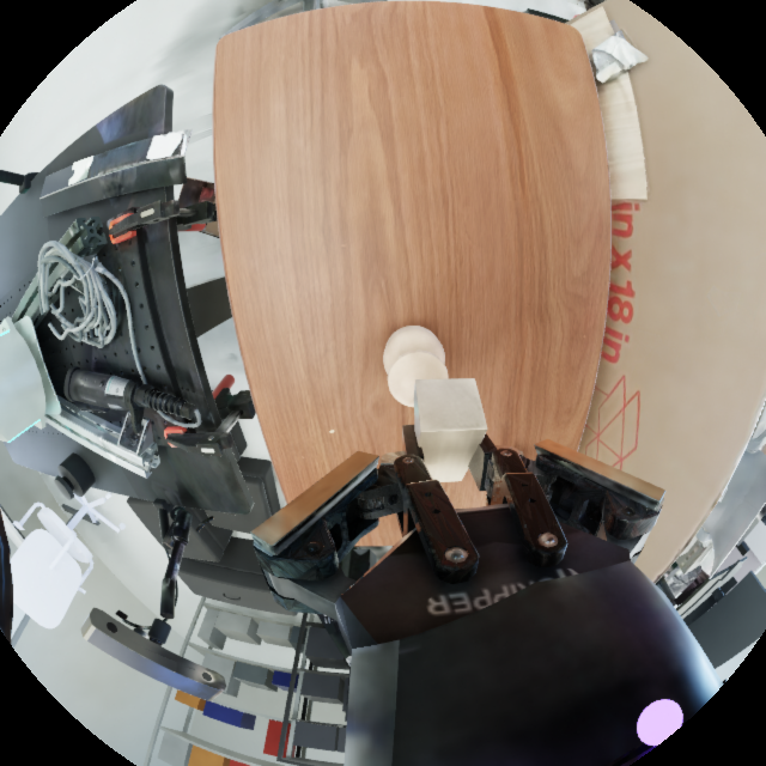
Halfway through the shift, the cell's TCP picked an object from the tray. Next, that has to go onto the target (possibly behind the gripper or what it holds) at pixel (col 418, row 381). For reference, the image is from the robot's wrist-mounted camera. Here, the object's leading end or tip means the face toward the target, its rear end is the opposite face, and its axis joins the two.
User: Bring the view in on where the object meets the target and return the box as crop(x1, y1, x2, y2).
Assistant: crop(350, 330, 510, 490)
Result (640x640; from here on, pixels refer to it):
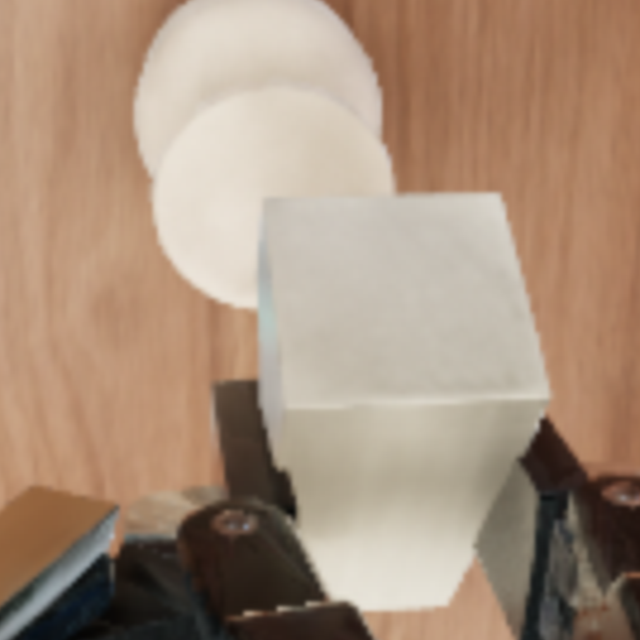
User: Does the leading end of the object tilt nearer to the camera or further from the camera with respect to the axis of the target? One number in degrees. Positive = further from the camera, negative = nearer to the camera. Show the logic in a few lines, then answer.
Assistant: Leading end at (354, 336)
20 mm back along its center line: (371, 465)
If it were straight, that would be at (374, 418)
The difference has a component of 54.6 px further from the camera
At about 6.36 px/mm, that's 54.6 / 6.36 = 8.6 mm
Its rear end leans asin(8.6 / 20) = 25° that way, so its leading end points nearer to the camera
Final answer: -25
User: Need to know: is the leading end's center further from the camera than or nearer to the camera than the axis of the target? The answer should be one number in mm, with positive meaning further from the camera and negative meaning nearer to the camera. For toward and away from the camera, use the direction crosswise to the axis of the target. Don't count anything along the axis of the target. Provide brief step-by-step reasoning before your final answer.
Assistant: Leading end at (354, 336), target at (274, 204)
Gap along the axis ≈ 40.5 mm
Pushed straight on, it lands at (323, 210)
Its miss has a component of 16.2 px further from the camera
Scale that way ≈ 5.48 px/mm
Offset = 16.2 / 5.48 = 3.0 mm
Final answer: 3.0
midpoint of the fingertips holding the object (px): (358, 438)
